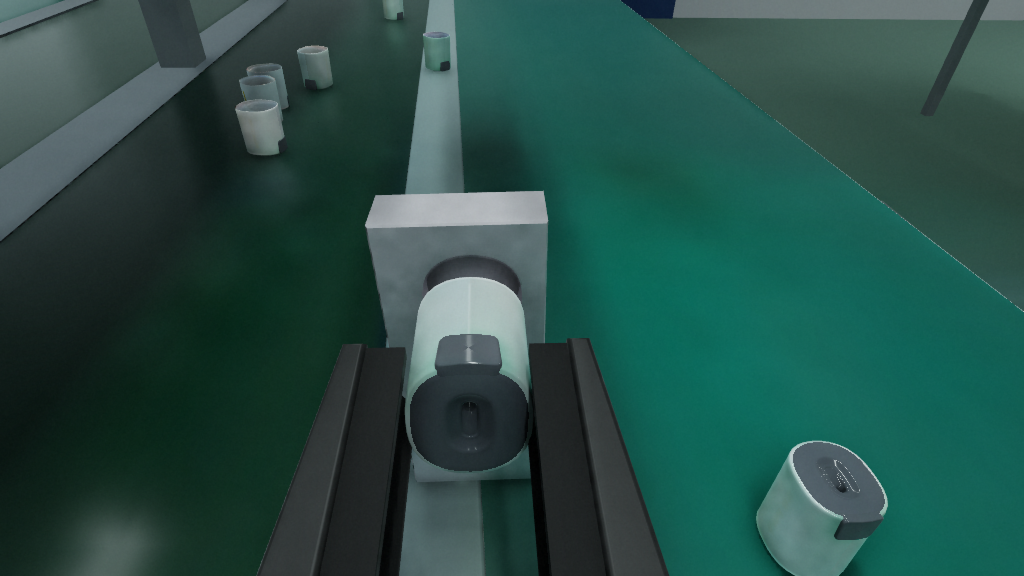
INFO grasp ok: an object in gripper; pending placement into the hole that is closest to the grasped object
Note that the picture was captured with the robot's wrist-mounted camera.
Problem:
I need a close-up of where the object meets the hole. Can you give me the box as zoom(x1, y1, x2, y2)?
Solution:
zoom(280, 120, 650, 490)
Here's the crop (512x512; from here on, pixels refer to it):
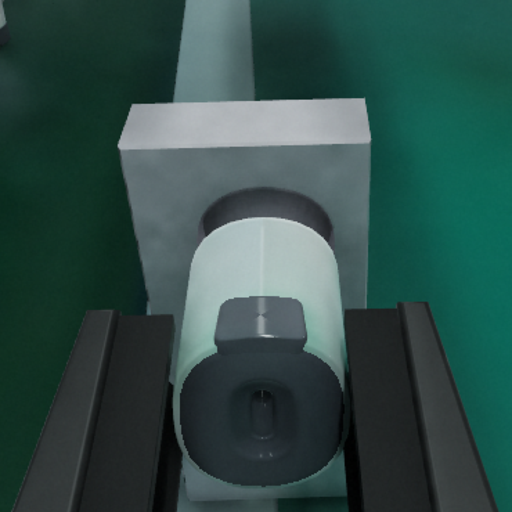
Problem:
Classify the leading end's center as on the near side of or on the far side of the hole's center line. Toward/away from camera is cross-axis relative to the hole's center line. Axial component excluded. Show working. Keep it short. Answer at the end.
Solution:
Leading end at (264, 288), hole at (266, 249)
Gap along the axis ≈ 16.7 mm
Pushed straight in, it lands at (267, 234)
Its miss has a component of 15.4 px to the near side
Scale that way ≈ 3.9 px/mm
Offset = 15.4 / 3.9 = 3.9 mm
Answer: Near side
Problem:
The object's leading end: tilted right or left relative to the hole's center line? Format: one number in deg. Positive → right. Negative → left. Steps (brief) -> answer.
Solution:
Leading end at (264, 288)
30 mm back along its center line: (262, 396)
If it were straight, that would be at (259, 417)
The difference has a component of 2.9 px right
At about 6.59 px/mm, that's 2.9 / 6.59 = 0.4 mm
Its tail end leans asin(0.4 / 30) = 1° that way, so its leading end points left
Answer: -1
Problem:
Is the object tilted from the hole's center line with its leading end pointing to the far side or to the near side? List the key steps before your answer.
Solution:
Leading end at (264, 288)
30 mm back along its center line: (262, 396)
If it were straight, that would be at (259, 417)
The difference has a component of 19.1 px to the near side
At about 4.37 px/mm, that's 19.1 / 4.37 = 4.4 mm
Its tail end leans asin(4.4 / 30) = 8° that way, so its leading end points to the far side
Answer: Far side
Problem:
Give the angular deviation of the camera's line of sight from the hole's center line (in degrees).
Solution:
38°
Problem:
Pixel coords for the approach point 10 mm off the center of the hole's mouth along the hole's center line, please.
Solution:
(264, 281)
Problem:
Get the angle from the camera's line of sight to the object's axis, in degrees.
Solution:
33°
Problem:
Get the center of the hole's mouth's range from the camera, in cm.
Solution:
15.9 cm
